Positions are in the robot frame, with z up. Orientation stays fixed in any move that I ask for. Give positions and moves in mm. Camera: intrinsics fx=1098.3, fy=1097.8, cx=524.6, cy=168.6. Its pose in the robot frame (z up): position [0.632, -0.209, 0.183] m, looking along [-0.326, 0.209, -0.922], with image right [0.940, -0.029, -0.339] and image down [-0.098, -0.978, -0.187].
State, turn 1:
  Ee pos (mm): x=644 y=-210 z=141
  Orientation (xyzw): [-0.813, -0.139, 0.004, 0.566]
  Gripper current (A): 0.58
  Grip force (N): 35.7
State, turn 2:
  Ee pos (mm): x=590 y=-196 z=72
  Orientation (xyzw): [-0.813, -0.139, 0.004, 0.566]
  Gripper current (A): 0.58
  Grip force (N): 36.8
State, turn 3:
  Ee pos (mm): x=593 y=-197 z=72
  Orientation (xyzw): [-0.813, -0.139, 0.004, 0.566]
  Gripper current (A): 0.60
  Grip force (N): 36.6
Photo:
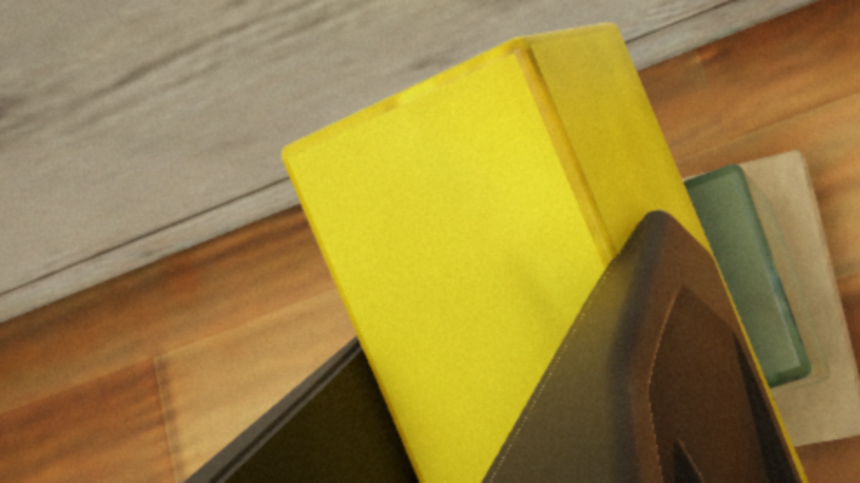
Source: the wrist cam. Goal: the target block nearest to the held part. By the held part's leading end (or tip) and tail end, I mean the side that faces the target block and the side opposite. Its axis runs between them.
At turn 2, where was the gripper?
x=590 y=-196 z=72
